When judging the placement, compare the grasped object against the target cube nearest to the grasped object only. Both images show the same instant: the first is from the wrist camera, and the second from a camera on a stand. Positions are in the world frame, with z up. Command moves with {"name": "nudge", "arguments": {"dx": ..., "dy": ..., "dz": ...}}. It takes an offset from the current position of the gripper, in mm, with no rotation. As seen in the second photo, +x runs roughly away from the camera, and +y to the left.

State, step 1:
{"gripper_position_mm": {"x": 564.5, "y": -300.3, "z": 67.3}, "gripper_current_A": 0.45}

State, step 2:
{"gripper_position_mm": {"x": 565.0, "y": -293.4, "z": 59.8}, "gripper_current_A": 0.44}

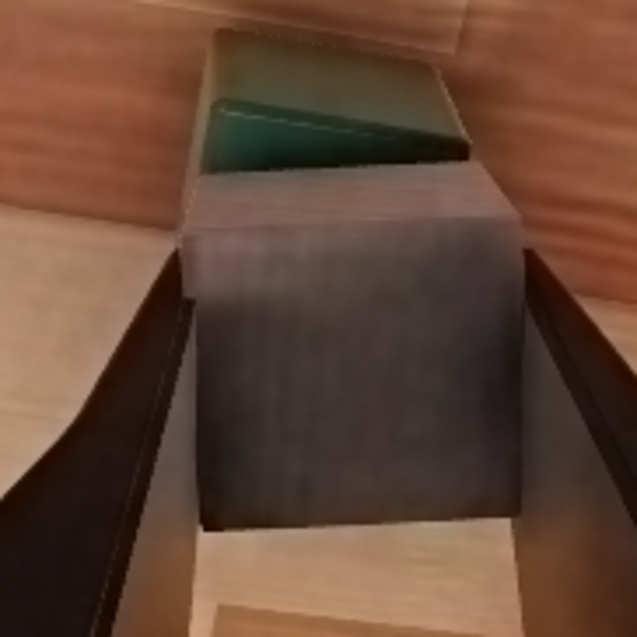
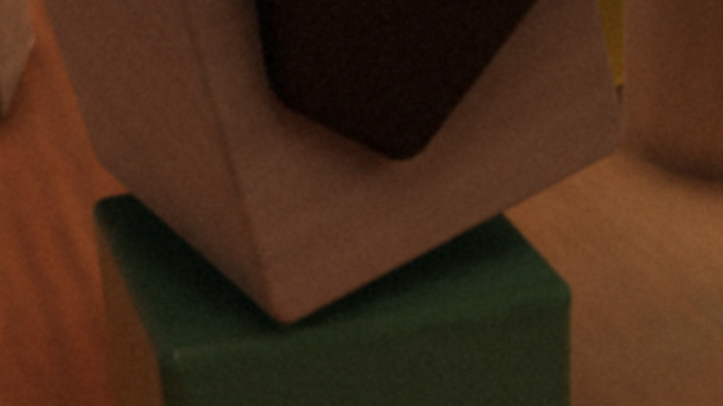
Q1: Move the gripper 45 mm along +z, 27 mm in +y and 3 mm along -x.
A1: {"name": "nudge", "arguments": {"dx": -3.0, "dy": 27.0, "dz": 45.0}}
